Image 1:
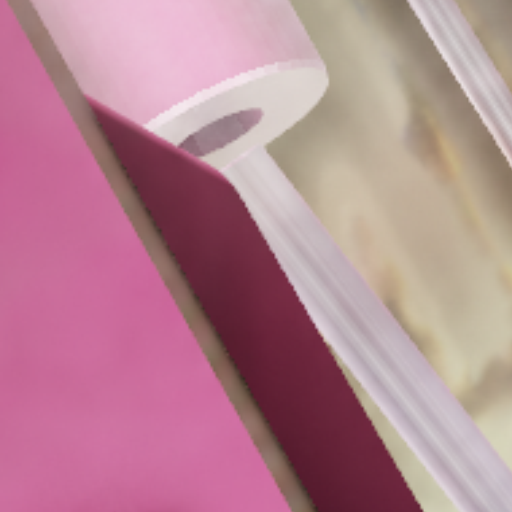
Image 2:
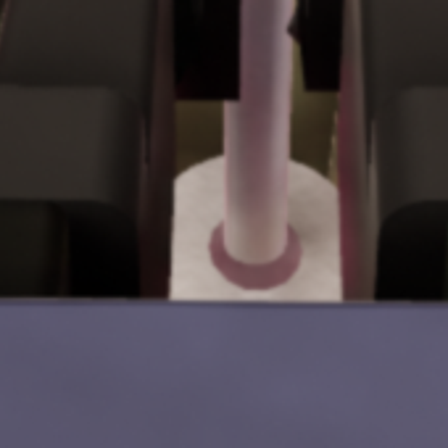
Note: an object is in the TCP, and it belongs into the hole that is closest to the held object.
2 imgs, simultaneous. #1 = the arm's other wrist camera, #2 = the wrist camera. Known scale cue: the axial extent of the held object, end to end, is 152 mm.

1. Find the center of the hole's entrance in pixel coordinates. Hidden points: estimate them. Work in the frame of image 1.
(217, 135)
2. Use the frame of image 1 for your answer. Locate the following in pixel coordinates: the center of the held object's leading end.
(232, 163)
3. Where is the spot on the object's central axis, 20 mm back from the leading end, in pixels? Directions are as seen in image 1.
(405, 383)
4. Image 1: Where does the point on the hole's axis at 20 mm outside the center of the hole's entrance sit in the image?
(354, 381)
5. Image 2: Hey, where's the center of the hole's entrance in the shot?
(255, 249)
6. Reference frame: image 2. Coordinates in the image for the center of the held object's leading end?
(254, 243)
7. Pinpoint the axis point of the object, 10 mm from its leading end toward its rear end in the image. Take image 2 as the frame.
(255, 141)
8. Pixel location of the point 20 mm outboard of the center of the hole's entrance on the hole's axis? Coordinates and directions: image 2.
(279, 110)
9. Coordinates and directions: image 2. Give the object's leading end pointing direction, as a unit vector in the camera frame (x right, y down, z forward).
[0.00, 0.84, 0.54]
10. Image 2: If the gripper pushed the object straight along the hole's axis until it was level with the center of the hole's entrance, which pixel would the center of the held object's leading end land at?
(252, 260)
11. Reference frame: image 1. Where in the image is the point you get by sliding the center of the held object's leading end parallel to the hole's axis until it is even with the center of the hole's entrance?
(215, 132)
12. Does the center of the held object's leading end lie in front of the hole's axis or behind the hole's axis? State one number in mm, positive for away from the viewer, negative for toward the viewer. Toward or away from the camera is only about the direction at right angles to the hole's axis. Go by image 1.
-1.0
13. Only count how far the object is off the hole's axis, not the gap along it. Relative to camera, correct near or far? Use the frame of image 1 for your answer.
Far
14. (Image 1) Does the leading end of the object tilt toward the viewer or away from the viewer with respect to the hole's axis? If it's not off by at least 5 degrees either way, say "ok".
toward
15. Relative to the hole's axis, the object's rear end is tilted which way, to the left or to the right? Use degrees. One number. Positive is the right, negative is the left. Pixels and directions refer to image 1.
9
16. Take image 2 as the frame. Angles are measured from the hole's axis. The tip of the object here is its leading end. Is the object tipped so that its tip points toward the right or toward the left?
Its tip points toward the right.
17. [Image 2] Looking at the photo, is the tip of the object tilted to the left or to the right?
To the right.
